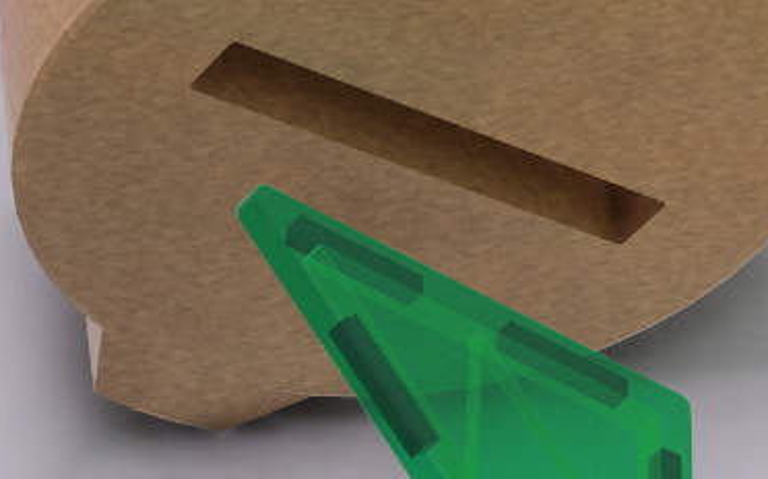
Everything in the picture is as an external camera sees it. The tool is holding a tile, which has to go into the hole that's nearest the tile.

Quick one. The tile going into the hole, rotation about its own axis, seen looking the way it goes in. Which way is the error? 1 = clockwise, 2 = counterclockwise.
2

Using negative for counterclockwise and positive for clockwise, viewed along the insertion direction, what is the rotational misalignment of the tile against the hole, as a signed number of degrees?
-2°

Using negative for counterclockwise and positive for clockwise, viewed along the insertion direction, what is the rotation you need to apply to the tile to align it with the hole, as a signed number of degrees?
+2°

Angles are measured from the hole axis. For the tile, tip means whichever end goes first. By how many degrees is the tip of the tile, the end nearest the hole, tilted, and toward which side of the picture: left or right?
10° to the right

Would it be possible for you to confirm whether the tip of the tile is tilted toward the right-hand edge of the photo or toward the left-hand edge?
It is tilted toward the right-hand edge.

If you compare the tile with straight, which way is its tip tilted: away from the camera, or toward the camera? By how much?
Away from the camera, 7 degrees

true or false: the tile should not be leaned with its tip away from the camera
true
